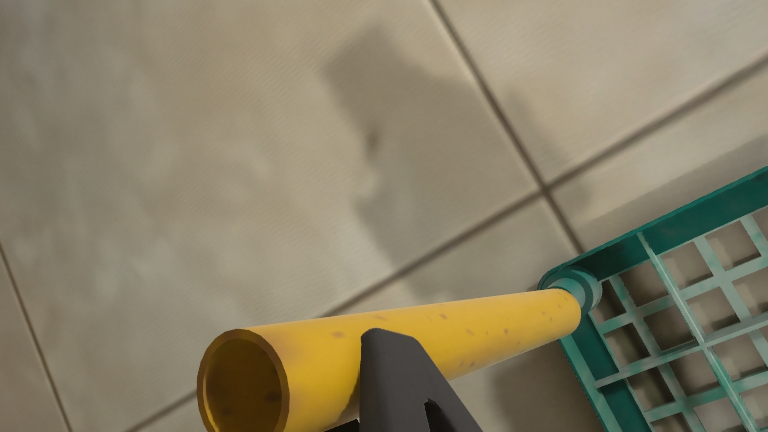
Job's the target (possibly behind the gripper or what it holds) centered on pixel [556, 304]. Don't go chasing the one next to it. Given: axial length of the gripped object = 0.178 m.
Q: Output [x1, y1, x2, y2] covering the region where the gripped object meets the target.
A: [490, 270, 590, 370]
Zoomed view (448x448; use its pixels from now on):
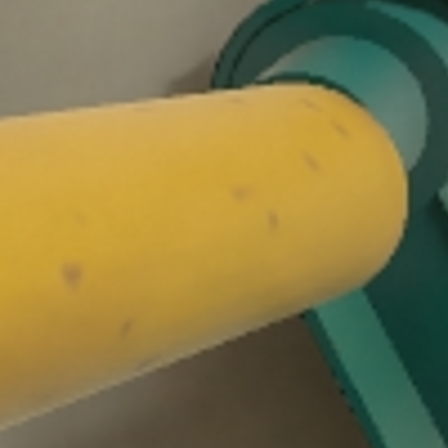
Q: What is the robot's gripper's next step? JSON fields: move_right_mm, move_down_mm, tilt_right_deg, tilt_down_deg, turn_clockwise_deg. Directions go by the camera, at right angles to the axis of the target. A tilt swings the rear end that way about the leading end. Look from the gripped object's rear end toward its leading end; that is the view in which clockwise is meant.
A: {"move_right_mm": -1.7, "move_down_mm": -1.6, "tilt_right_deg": 4, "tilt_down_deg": 6, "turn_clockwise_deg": 0}
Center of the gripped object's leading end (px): (297, 191)
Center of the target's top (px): (299, 154)
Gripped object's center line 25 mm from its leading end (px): (215, 212)
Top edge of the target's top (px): (300, 71)
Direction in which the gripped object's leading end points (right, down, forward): [0.52, 0.07, 0.85]
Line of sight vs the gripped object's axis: 16°
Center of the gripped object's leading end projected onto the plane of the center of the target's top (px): (317, 173)
